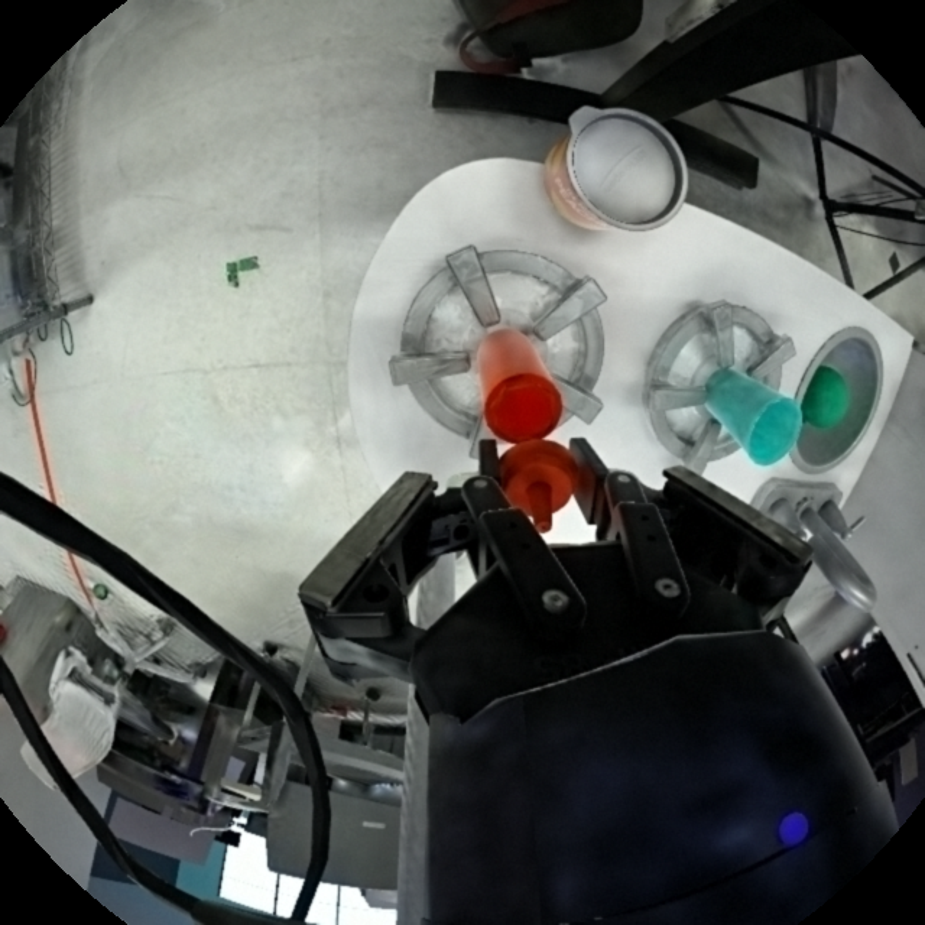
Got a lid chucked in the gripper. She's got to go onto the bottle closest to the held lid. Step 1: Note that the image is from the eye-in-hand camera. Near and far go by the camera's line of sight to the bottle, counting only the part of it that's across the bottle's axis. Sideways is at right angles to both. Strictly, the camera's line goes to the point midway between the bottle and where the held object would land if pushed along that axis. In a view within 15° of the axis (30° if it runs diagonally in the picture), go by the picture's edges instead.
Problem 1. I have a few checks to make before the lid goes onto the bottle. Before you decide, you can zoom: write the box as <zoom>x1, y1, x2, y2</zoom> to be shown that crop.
<zoom>420, 340, 650, 570</zoom>
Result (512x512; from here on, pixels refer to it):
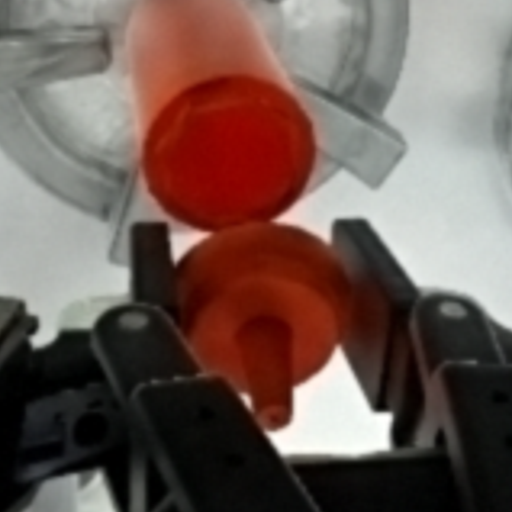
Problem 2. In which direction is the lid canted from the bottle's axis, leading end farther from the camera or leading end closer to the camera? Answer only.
Closer
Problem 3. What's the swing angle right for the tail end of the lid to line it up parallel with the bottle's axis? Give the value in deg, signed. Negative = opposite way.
3
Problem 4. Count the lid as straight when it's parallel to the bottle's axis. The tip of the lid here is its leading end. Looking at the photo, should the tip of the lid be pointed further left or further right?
It should be pointed further left.
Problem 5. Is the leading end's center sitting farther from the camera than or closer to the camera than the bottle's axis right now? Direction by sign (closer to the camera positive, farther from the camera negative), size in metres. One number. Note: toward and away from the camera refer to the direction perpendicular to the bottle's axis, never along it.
-0.0185
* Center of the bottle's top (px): [232, 166]
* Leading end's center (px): [256, 299]
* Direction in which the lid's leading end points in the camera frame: [0.01, -0.59, 0.81]
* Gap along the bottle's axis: 0.0181 m
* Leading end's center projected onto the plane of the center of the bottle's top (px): [241, 249]
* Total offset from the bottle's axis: 0.0188 m
